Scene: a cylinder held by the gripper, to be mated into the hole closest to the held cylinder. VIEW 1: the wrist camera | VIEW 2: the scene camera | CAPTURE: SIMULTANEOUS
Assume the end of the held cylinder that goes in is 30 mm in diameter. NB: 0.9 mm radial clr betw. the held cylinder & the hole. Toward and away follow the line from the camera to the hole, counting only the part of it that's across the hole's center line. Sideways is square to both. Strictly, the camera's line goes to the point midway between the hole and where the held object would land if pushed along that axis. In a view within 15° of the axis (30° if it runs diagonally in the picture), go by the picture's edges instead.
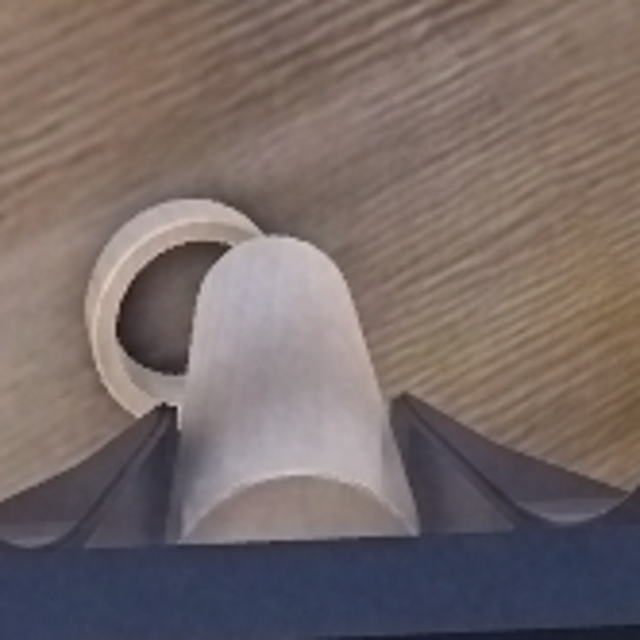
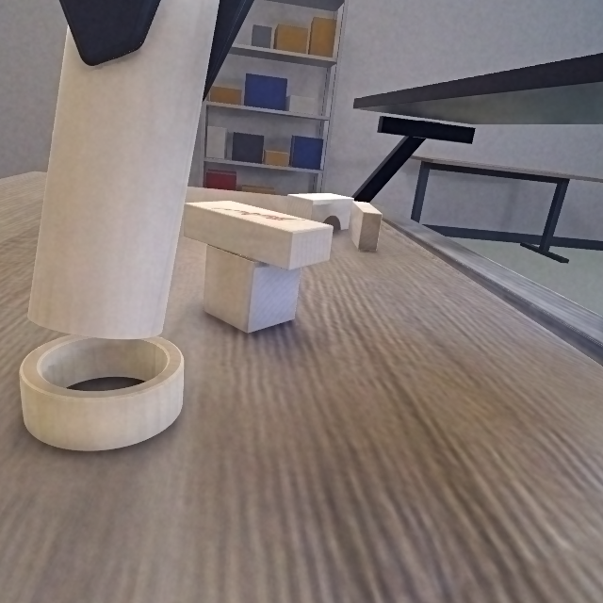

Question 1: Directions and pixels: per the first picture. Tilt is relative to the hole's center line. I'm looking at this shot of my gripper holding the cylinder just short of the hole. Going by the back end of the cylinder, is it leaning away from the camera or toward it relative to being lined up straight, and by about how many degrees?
Toward the camera, 8.6°
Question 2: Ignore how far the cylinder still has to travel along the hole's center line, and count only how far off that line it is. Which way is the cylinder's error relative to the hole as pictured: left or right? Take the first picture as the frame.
Right
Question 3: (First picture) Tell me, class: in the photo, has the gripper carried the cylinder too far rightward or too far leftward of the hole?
It has carried it too far rightward.
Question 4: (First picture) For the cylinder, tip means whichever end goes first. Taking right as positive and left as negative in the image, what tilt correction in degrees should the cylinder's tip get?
-10.7°
